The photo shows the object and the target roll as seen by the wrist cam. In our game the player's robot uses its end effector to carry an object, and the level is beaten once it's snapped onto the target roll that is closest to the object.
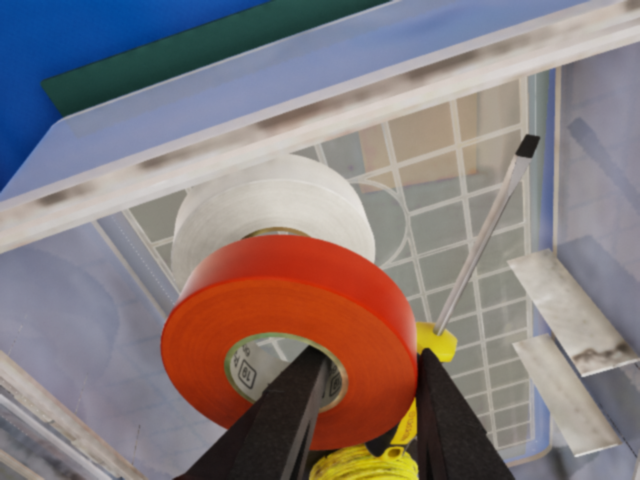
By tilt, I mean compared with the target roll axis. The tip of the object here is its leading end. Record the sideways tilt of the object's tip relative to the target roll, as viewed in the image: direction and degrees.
Right, 16°
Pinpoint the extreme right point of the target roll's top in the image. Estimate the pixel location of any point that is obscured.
[376, 254]
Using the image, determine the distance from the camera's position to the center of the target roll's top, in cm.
18.1 cm
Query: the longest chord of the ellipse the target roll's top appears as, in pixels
206 px
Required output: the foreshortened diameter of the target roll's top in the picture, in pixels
156 px
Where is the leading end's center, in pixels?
[296, 329]
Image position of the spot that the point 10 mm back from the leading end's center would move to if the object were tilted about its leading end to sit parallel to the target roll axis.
[300, 354]
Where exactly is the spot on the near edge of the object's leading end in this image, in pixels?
[288, 233]
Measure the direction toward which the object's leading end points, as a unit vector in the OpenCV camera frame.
[0.14, -0.58, 0.80]
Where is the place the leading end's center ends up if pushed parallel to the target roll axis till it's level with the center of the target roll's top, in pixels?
[288, 266]
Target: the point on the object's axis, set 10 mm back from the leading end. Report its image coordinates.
[291, 353]
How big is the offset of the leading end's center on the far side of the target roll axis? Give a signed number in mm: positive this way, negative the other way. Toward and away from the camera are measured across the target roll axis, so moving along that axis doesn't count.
0.9
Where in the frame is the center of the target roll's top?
[276, 266]
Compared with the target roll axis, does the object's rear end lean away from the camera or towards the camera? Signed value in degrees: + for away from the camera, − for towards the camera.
-3
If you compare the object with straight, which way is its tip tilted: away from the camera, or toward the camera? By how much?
Away from the camera, 3 degrees
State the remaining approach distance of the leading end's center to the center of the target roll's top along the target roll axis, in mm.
30.3 mm
